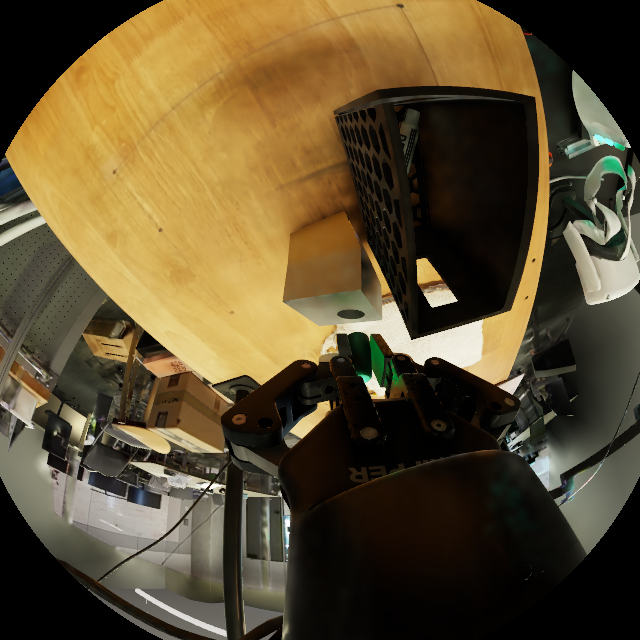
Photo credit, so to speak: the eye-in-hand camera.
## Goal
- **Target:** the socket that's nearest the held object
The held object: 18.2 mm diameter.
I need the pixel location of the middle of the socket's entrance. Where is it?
(350, 314)

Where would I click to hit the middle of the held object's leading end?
(357, 339)

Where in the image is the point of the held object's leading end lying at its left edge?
(344, 340)

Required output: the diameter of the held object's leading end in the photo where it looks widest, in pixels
24 px

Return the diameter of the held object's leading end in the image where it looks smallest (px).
16 px

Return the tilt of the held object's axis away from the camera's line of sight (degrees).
49°

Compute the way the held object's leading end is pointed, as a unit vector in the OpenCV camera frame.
[0.05, -0.70, 0.71]

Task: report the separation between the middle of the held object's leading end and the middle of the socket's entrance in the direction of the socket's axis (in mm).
22.7 mm

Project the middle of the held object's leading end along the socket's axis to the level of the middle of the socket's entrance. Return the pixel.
(357, 310)

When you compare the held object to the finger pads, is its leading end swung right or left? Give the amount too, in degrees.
Right, 3°

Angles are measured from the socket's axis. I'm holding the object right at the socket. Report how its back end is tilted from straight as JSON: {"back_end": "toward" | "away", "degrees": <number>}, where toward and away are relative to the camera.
{"back_end": "toward", "degrees": 26}

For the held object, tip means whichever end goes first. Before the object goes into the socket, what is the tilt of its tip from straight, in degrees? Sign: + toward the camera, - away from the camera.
-26°

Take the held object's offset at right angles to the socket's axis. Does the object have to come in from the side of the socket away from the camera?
No

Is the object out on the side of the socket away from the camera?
No

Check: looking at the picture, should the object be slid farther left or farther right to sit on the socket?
Farther left
